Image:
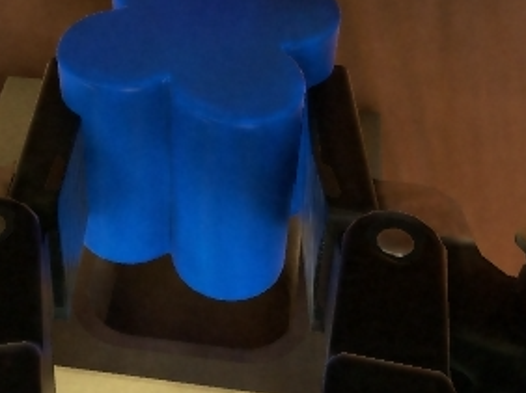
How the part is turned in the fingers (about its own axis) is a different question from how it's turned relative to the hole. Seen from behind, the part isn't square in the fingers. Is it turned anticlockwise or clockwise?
clockwise

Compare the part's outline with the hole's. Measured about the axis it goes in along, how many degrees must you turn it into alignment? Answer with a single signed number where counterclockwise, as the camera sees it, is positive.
+15 degrees
